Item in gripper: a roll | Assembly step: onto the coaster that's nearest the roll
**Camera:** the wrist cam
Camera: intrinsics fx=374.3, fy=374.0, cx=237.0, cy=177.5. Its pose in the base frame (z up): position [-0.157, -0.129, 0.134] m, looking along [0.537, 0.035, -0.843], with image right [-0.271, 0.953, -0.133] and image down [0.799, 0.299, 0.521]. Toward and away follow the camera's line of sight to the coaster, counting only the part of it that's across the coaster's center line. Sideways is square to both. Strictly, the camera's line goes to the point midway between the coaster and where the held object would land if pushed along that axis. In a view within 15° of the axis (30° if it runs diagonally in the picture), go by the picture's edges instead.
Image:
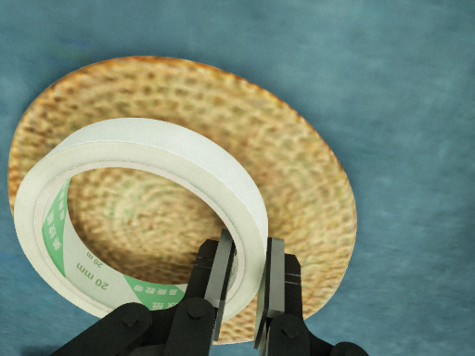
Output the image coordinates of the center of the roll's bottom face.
[153, 221]

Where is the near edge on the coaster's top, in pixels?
[249, 83]

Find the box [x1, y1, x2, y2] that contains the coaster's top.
[6, 59, 354, 345]

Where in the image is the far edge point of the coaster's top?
[126, 330]

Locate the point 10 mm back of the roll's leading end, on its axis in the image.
[146, 236]

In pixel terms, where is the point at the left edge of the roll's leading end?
[43, 174]

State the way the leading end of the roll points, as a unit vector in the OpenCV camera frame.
[0.12, -0.52, 0.84]

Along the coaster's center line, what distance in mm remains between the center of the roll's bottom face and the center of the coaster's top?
4.3 mm

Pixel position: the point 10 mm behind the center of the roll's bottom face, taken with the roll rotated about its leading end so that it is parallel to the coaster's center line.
[146, 236]

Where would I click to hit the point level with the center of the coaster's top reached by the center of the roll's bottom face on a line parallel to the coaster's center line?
[157, 215]

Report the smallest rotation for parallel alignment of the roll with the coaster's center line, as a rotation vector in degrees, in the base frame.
[1, 0, 0]

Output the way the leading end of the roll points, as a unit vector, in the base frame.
[0.00, -0.02, -1.00]

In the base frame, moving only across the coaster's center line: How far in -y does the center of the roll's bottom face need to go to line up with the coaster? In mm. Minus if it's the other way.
-9.2

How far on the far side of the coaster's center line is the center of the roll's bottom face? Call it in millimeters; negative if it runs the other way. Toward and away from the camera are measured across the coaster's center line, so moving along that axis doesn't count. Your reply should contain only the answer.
-8.2

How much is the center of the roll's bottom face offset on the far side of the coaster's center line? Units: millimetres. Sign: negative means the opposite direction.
-8.2
